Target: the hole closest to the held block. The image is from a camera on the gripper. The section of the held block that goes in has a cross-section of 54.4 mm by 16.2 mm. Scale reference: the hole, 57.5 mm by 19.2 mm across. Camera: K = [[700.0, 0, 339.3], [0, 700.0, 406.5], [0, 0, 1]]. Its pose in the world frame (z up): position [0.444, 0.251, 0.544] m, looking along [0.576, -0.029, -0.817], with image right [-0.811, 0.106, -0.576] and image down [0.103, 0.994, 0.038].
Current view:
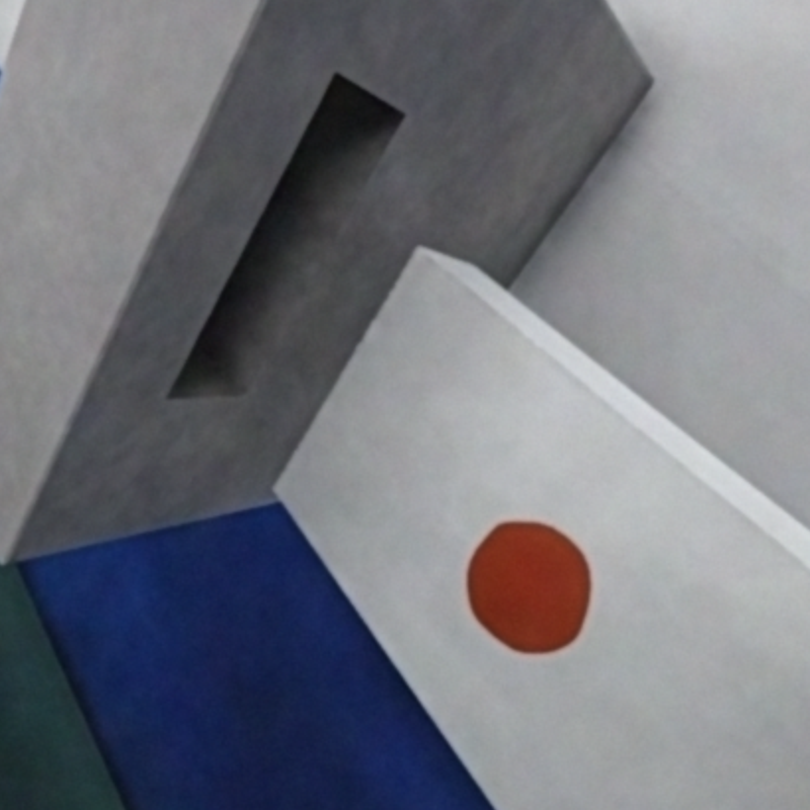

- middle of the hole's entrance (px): [282, 260]
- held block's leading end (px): [368, 381]
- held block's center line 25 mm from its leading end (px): [451, 471]
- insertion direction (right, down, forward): [-0.65, -0.63, 0.43]
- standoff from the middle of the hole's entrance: 14.5 mm
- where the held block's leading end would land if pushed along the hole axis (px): [319, 335]
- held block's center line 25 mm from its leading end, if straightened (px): [464, 470]

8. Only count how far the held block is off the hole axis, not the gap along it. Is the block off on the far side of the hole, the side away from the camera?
Yes

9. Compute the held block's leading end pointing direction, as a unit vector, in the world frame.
[0.70, -0.69, -0.18]

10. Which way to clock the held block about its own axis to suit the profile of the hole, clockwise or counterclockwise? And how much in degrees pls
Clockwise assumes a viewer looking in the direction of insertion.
2° clockwise

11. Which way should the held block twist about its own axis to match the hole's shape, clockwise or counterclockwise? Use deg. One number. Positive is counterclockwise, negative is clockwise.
-2

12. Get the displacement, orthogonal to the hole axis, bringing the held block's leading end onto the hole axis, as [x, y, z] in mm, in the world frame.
[-9.9, -9.8, 21.6]

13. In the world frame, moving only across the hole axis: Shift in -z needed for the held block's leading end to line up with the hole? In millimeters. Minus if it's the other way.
-21.6

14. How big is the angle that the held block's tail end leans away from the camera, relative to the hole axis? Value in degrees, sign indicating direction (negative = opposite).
-10

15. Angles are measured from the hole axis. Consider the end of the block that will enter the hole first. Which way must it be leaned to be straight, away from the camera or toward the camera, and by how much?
Toward the camera, 10°

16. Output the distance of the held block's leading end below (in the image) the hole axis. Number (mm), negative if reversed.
+5.3
